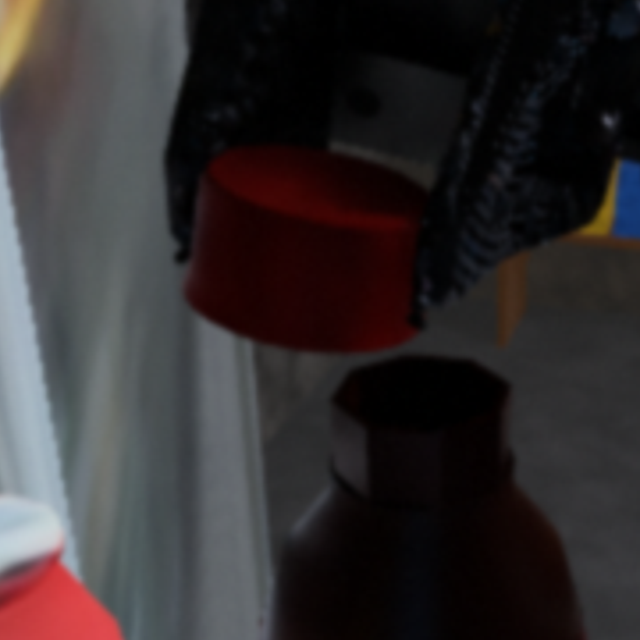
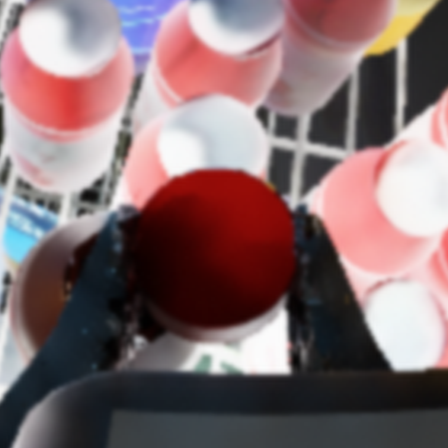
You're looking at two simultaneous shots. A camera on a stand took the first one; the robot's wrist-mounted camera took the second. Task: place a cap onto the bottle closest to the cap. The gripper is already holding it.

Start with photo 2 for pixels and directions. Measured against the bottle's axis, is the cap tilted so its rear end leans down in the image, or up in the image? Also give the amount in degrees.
0°
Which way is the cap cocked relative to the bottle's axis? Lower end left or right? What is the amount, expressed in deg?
right, 11°
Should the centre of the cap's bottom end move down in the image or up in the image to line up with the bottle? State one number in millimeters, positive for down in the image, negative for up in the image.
1.0
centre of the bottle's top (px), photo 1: [423, 392]
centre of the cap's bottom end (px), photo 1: [308, 297]
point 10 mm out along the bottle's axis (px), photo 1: [422, 325]
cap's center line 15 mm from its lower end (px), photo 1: [323, 188]
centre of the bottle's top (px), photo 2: [128, 278]
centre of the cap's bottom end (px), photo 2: [214, 263]
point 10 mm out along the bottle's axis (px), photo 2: [133, 268]
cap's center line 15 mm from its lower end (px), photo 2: [216, 246]
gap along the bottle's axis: 13.5 mm
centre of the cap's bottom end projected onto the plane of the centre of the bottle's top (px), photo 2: [201, 276]
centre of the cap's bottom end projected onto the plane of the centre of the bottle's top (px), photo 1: [313, 390]
